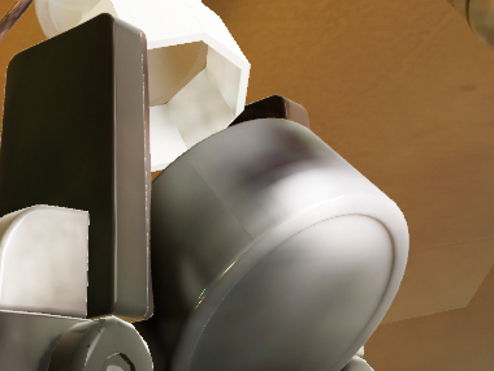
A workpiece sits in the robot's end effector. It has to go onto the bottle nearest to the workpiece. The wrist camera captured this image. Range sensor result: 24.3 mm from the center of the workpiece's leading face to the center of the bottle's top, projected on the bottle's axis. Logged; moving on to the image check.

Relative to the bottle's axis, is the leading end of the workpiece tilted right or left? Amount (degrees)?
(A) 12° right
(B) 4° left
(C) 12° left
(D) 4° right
C
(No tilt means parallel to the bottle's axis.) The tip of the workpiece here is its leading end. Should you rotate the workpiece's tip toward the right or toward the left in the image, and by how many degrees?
Toward the right, 12°
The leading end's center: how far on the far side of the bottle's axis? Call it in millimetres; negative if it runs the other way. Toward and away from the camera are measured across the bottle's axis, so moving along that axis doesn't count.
0
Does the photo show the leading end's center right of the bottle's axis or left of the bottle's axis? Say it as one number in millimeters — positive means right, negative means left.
0
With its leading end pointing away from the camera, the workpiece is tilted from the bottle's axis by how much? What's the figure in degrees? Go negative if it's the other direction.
+2
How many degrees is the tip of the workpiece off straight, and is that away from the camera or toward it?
2°, away from the camera
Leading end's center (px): x=220, y=227
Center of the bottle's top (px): x=164, y=108
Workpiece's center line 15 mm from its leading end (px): x=288, y=308
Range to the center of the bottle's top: 12.2 cm
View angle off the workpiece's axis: 55°
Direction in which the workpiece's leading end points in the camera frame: [-0.49, -0.43, 0.76]
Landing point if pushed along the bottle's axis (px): x=164, y=107
